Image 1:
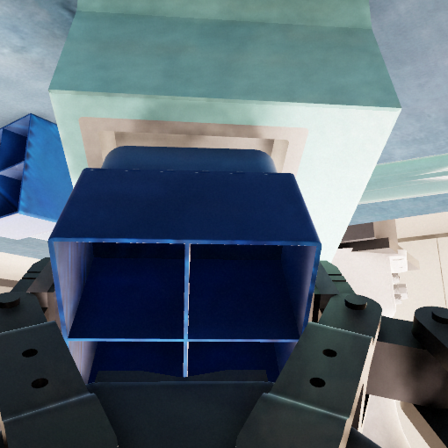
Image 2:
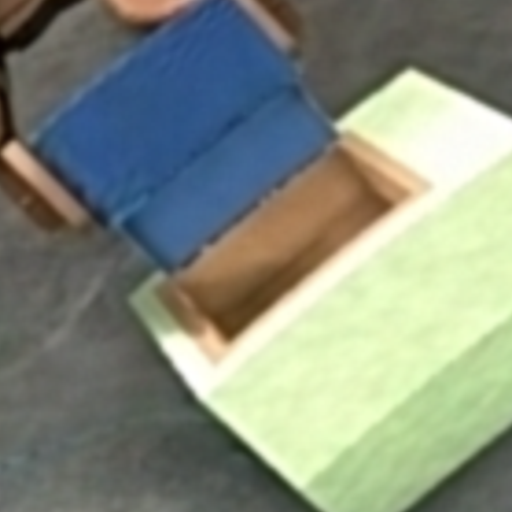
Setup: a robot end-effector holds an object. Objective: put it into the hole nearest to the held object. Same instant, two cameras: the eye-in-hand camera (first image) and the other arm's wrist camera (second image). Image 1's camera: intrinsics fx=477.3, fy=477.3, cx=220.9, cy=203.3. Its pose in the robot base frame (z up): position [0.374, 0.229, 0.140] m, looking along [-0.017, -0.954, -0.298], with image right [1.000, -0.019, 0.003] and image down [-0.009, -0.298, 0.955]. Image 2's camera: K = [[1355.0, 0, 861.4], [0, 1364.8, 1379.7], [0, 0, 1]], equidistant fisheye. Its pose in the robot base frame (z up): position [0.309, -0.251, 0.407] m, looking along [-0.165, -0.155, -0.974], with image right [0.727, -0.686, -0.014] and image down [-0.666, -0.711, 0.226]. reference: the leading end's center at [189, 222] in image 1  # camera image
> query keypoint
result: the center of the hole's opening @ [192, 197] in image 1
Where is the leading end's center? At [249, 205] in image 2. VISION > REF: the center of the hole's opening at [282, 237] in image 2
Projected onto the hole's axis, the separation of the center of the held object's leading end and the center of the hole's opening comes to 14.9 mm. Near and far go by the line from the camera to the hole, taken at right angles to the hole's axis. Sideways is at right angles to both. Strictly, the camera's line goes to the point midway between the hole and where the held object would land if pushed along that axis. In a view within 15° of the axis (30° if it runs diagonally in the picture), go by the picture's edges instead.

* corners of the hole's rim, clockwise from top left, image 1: [97, 130], [289, 139], [263, 246], [116, 241]
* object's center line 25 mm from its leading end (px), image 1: [188, 262]
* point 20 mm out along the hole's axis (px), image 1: [190, 238]
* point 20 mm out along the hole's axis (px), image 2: [244, 195]
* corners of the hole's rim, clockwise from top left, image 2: [169, 282], [337, 142], [413, 193], [224, 348]
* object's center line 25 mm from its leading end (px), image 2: [196, 149]
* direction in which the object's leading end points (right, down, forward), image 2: [0.44, 0.36, 0.82]
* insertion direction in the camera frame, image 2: [0.26, 0.06, 0.96]
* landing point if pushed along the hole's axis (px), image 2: [277, 236]
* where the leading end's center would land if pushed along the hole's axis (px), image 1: [190, 191]
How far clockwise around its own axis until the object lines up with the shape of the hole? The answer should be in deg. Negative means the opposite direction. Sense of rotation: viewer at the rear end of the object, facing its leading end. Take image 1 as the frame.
+1
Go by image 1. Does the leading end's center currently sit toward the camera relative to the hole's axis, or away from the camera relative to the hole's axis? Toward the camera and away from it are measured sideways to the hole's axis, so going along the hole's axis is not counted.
toward
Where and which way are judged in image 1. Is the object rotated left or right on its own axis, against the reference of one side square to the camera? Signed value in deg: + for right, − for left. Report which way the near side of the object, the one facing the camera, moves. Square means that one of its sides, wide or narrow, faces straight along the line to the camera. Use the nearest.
-1
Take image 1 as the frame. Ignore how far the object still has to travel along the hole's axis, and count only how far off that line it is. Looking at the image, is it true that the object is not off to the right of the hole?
Yes
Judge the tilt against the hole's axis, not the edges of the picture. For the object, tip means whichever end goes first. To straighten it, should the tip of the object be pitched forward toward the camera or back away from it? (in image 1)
The tip should be pitched forward toward the camera.
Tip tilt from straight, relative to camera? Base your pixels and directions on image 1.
21° away from the camera.
